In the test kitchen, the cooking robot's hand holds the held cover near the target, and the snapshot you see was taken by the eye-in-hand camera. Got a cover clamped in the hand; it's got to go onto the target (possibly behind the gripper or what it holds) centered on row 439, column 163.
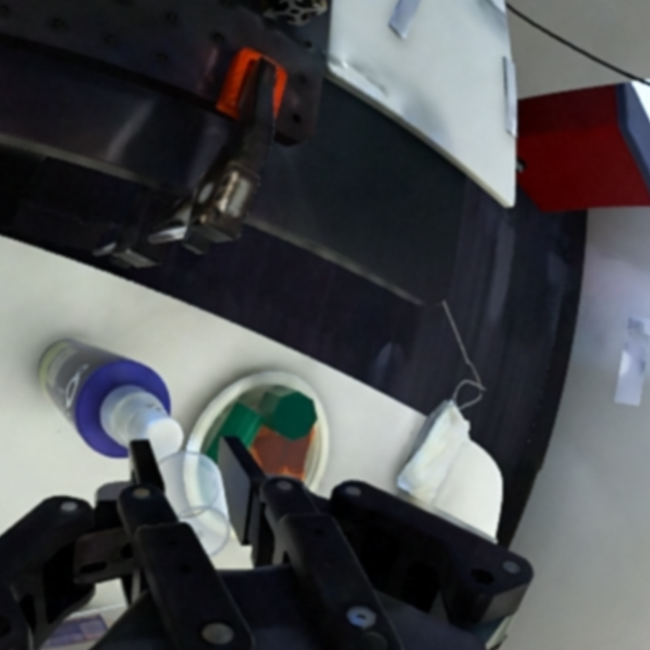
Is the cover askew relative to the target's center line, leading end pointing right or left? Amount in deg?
Right, 15°
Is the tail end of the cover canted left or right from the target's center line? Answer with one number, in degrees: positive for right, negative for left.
-15
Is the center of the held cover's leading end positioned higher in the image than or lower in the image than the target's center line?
Lower
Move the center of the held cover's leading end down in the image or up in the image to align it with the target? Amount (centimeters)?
Up, 0.54 cm
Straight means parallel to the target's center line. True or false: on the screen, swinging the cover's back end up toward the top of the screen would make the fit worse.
False
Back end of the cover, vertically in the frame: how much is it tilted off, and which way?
5°, down
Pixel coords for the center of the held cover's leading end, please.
(184, 485)
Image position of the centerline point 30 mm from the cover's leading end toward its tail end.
(198, 532)
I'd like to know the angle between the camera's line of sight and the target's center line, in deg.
27°
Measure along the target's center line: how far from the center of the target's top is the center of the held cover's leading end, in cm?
3.62 cm
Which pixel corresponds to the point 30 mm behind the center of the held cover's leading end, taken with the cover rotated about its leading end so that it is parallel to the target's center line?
(225, 521)
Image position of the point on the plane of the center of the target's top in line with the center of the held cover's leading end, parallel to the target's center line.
(147, 453)
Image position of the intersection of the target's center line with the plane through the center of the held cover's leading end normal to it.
(202, 468)
